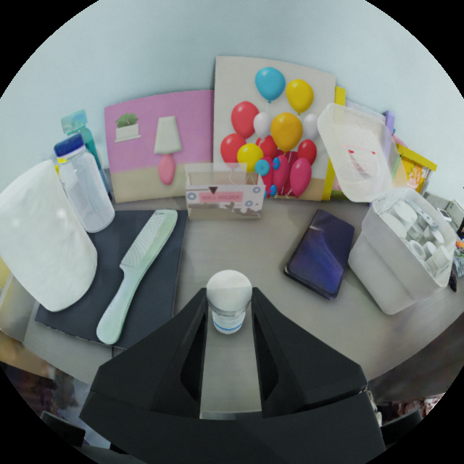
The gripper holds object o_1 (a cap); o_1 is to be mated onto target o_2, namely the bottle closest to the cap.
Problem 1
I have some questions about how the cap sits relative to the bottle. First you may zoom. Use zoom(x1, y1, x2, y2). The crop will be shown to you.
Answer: zoom(170, 250, 270, 350)
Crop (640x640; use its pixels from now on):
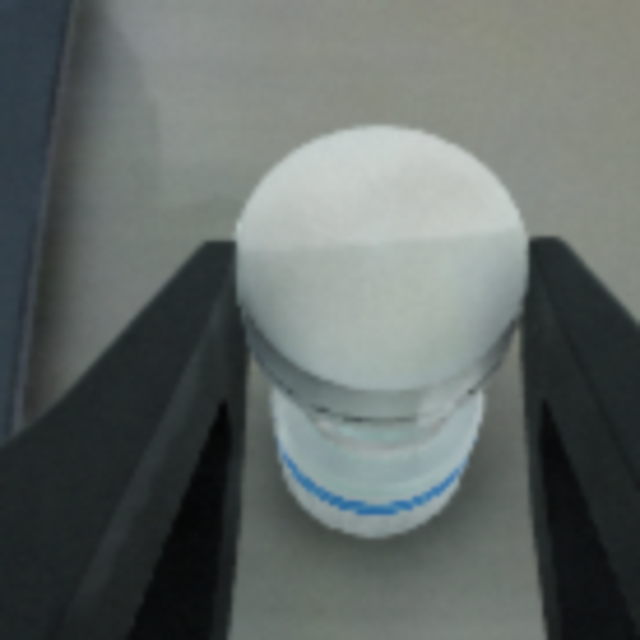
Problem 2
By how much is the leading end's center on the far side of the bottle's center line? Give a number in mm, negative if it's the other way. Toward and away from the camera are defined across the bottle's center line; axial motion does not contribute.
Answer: -6
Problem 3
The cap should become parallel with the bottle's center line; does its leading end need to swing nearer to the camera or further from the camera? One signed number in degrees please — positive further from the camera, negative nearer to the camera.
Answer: -2
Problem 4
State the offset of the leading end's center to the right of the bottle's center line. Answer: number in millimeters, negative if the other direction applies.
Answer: -1
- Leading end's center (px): (379, 299)
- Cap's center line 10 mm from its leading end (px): (381, 260)
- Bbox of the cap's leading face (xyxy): [239, 177, 517, 431]
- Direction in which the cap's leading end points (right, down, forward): [-0.04, 0.66, 0.75]
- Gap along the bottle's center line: 39 mm
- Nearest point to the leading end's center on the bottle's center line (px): (389, 248)
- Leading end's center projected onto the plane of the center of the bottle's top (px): (371, 415)
